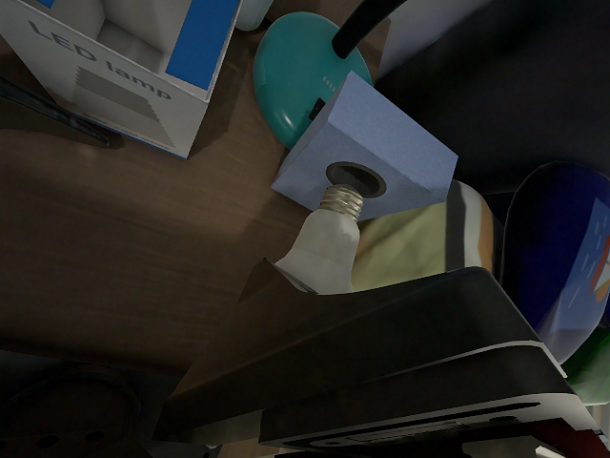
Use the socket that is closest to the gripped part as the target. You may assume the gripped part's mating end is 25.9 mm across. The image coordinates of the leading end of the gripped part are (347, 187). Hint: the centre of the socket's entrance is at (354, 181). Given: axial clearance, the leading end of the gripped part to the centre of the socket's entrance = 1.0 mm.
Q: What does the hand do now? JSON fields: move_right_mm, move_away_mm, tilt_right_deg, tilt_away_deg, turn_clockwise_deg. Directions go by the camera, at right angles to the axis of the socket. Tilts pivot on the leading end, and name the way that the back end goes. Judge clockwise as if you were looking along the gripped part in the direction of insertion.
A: {"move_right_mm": 2.8, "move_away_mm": -7.9, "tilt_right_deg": -2, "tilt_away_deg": -6, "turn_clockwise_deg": 0}
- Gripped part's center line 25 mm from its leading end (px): (334, 222)
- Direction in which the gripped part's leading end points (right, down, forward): [0.36, -0.92, 0.14]
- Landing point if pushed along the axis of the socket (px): (348, 185)
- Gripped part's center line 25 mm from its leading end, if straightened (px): (333, 221)
